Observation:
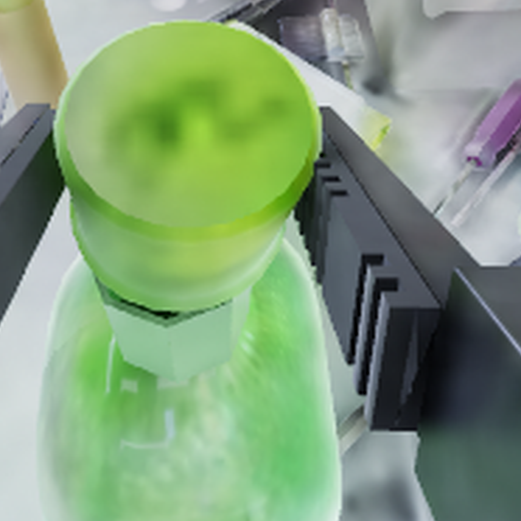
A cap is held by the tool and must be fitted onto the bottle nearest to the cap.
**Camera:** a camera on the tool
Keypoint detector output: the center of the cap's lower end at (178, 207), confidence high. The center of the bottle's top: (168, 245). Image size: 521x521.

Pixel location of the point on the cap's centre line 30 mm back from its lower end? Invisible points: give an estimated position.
(175, 115)
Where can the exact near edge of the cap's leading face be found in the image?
(190, 314)
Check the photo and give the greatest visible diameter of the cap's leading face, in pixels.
213 px
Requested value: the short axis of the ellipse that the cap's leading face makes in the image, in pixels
195 px
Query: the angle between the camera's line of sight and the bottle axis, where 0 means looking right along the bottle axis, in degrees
29.4°
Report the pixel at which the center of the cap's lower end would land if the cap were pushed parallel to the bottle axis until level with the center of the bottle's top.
(180, 231)
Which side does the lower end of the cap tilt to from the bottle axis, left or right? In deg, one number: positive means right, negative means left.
-1.3
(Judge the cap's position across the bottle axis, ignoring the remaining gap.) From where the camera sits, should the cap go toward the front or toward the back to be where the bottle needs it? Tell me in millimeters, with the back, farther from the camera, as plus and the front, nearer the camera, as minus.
-2.8 mm
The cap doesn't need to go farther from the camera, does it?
No, it doesn't.
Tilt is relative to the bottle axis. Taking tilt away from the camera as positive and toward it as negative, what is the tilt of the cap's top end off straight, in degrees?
-9.4°
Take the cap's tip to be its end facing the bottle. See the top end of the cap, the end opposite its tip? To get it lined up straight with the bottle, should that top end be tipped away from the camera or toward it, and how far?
Away from the camera, 9.4 degrees.
